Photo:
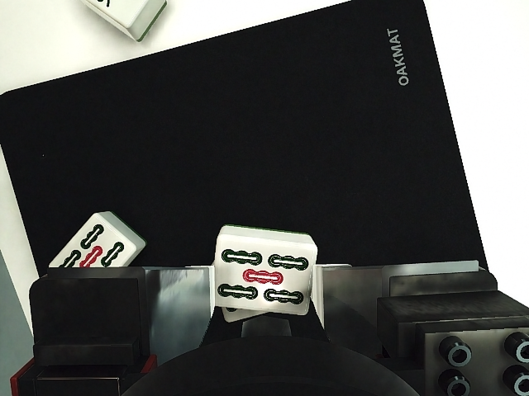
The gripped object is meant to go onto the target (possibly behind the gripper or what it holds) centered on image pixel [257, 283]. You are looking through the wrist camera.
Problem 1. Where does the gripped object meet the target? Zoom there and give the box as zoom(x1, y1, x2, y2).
zoom(130, 130, 390, 390)
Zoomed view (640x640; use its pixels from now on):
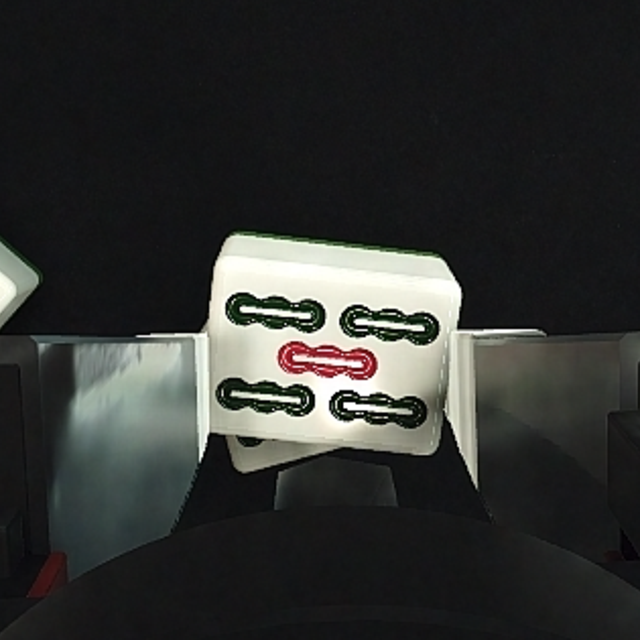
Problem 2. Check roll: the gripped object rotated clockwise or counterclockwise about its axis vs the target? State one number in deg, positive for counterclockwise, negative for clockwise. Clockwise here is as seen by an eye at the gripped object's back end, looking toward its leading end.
-20
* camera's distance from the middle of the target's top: 18.5 cm
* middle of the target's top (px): (315, 377)
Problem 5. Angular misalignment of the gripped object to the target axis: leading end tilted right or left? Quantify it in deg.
1° left
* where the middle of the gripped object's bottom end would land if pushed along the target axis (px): (326, 310)
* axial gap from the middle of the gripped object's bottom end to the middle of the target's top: 9 mm
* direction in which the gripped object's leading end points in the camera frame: [-0.02, -0.15, 0.99]
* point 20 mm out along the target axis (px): (314, 406)
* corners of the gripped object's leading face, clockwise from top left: (226, 227), (446, 253), (423, 408), (209, 385)
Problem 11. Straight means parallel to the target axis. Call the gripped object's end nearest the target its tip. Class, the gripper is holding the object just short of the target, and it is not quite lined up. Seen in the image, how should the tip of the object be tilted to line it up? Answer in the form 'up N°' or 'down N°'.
down 7°
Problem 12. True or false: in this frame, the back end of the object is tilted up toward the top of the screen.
False
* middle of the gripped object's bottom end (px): (326, 319)
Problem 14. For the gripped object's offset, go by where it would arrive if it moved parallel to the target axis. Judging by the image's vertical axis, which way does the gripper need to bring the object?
Down
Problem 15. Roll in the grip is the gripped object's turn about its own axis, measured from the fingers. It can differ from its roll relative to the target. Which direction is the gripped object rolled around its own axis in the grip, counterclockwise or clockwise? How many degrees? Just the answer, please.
7° clockwise
